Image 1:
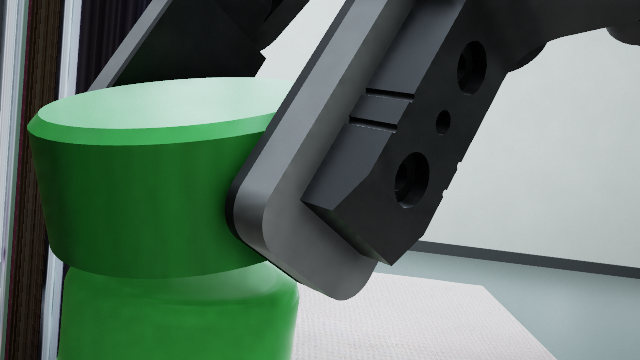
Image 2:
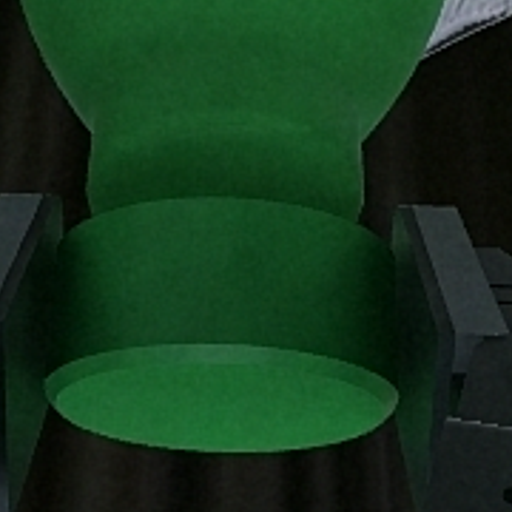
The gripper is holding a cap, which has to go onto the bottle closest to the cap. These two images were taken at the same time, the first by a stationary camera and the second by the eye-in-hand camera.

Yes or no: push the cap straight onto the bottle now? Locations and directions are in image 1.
No. Swing the cap's rear end 11.8° to the right and 7.9° further from the camera, pivoting on its leading end. Then slide it straight on.
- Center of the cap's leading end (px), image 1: (196, 216)
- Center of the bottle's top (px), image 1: (188, 267)
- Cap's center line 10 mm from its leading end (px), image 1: (189, 150)
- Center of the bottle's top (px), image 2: (225, 213)
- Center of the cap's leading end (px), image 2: (226, 266)
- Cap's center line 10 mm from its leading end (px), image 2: (223, 348)
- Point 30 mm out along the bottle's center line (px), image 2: (218, 434)
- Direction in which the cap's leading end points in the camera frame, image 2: [0.02, -0.90, 0.44]
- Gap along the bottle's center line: 8.0 mm
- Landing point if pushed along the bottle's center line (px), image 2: (228, 213)
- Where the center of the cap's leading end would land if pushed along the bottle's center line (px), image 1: (190, 268)
